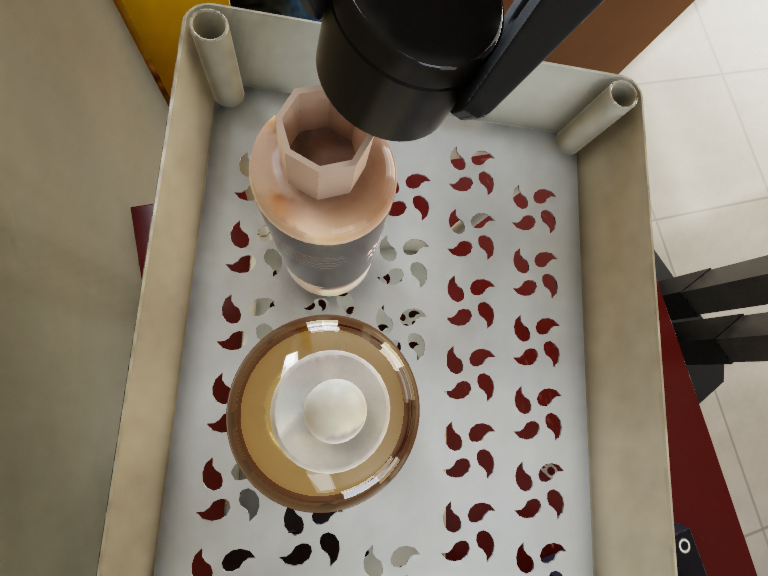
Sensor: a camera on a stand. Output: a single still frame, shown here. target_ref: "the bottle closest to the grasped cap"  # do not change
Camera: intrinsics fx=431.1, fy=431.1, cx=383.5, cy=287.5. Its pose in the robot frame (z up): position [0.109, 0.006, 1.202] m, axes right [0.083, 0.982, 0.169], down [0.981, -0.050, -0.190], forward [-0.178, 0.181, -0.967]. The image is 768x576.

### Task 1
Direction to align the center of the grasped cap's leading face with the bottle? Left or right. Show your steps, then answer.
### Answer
Bottom at (387, 74), bottle at (325, 126)
Gap along the axis ≈ 18.9 mm
Pushed straight on, it lands at (372, 130)
Its miss has a component of 47.6 px right
Scale that way ≈ 4.55 px/mm
Offset = 47.6 / 4.55 = 10.5 mm
So: left

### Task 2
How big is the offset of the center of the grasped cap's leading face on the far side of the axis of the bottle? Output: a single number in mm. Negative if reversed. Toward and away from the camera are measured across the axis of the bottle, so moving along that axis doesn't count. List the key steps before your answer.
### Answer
Bottom at (387, 74), bottle at (325, 126)
Gap along the axis ≈ 18.9 mm
Pushed straight on, it lands at (372, 130)
Its miss has a component of 5.8 px farther from the camera
Scale that way ≈ 4.06 px/mm
Offset = 5.8 / 4.06 = 1.4 mm
So: +1.4

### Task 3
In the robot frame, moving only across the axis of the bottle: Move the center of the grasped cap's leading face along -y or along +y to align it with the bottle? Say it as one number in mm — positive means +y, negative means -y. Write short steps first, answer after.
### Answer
Move right ≈ -10.5 mm, along [0.22, 0.98, 0.00]
Move farther from the camera ≈ -1.4 mm, along [-0.98, 0.22, 0.00]
y: -10.5 × 0.98 + -1.4 × 0.22 = -10.6 mm
So: -10.6

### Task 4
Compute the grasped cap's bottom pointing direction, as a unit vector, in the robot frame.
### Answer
[-0.01, -0.17, -0.99]

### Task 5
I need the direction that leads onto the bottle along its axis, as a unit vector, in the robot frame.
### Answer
[0.00, 0.00, -1.00]

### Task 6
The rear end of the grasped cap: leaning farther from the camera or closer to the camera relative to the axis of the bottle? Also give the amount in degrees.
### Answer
farther, 2°

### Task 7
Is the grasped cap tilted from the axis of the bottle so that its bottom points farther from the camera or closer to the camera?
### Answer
closer

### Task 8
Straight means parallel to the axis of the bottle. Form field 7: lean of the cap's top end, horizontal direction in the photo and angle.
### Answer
Right, 10°

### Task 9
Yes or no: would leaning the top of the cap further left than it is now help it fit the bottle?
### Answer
yes
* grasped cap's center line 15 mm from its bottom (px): (421, 9)
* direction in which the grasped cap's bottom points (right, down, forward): [-0.33, 0.19, 0.92]
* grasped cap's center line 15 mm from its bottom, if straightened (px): (405, 6)
